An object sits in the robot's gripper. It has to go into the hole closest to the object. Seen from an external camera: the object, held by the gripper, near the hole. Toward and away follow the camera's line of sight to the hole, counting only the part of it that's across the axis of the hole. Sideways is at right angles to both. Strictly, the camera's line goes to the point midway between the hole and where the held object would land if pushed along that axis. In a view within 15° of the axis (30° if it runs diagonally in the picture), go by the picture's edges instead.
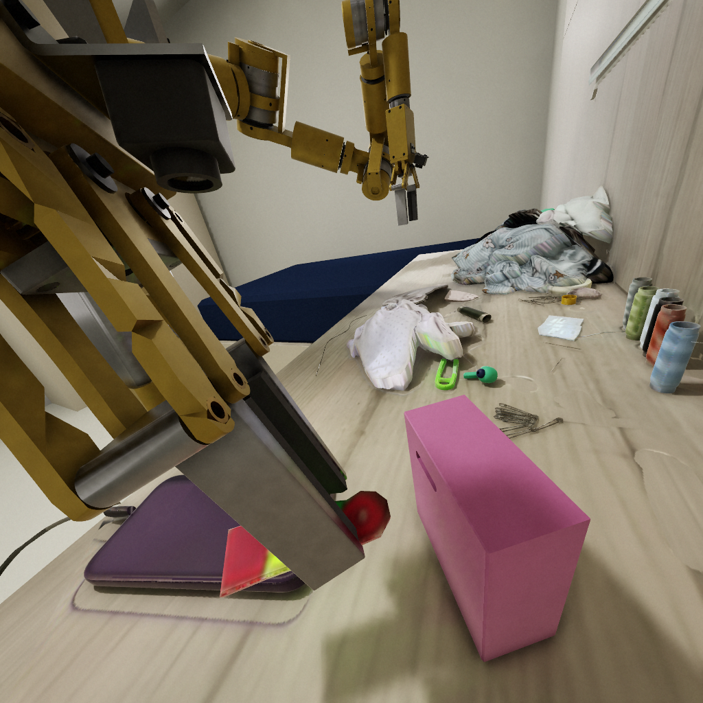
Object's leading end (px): (389, 507)
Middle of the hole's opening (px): (425, 470)
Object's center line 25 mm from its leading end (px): (333, 525)
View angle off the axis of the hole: 78°
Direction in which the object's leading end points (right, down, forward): [0.96, -0.26, 0.10]
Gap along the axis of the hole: 21 mm
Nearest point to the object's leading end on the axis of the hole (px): (382, 483)
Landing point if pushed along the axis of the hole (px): (433, 493)

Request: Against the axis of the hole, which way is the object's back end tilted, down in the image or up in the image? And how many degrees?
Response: Down, 1°

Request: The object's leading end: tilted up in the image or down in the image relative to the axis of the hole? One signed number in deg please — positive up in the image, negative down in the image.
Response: +1

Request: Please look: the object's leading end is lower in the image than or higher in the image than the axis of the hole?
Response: Lower

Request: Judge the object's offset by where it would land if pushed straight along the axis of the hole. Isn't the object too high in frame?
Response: No

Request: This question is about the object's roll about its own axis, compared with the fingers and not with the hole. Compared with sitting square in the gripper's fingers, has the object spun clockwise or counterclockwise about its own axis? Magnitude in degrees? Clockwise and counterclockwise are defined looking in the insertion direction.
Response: Clockwise, 21°

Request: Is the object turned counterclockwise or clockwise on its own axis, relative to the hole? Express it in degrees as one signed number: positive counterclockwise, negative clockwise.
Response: -11

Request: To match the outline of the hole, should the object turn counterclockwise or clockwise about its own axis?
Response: Counterclockwise
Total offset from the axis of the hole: 10 mm
